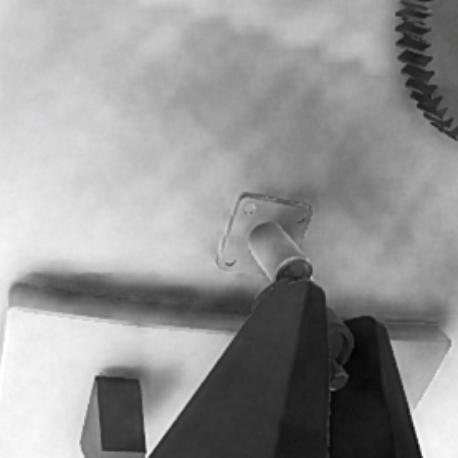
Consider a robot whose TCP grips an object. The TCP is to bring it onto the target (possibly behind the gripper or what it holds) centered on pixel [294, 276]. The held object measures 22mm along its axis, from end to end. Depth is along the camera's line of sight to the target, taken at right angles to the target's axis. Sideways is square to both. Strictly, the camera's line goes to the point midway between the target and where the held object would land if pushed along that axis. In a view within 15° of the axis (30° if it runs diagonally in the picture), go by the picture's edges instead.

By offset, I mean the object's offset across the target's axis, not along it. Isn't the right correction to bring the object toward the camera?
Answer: Yes
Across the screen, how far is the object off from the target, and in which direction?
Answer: 5 mm to the left
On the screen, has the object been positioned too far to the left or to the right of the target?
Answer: It has been positioned too far to the left.
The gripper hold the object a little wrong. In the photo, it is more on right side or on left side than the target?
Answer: Left side
